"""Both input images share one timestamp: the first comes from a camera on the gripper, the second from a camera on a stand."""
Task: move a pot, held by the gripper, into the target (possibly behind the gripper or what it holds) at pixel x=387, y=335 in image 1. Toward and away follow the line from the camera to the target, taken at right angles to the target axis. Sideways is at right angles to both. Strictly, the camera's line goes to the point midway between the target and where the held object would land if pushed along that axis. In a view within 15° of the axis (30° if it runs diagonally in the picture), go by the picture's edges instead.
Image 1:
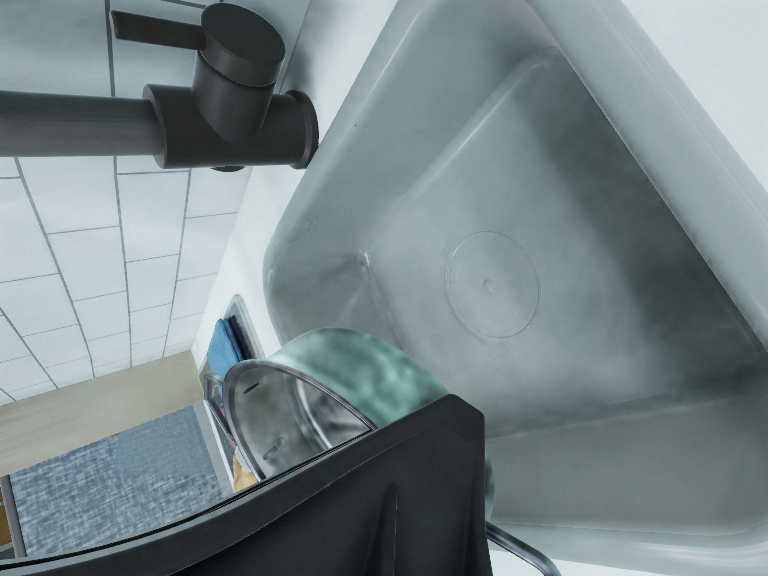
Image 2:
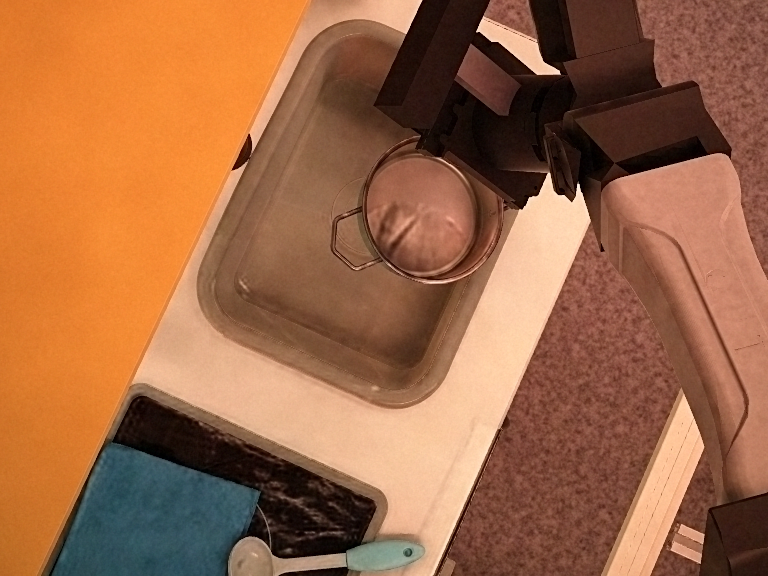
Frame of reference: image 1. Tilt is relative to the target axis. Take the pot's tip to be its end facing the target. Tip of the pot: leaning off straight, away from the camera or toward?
Away
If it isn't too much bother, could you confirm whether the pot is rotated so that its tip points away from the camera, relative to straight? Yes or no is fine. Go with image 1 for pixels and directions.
Yes
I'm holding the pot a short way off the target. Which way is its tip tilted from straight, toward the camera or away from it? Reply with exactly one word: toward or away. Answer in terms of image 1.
away
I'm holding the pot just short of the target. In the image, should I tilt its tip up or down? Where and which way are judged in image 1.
Down
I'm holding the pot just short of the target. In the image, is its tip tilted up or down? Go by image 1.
Up
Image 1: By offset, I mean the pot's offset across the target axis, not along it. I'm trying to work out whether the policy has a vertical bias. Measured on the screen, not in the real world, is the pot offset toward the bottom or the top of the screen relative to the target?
Bottom
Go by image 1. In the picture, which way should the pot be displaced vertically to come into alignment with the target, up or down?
Up
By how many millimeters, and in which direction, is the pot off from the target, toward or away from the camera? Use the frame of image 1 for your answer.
5 mm toward the camera
